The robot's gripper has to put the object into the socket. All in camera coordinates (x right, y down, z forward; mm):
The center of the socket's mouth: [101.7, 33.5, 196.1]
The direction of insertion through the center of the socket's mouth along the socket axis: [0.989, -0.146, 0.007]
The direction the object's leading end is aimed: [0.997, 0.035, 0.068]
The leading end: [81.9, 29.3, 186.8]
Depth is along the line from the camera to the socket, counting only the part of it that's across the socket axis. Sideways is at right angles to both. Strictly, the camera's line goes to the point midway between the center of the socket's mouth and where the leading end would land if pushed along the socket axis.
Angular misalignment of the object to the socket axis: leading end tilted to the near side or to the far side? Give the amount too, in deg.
Far side, 5.8 degrees
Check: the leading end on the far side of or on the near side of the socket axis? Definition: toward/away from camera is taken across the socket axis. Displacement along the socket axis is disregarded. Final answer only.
Near side
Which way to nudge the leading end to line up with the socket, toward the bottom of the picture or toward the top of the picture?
Down
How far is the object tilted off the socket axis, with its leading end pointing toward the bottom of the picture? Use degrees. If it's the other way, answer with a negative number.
+9.3
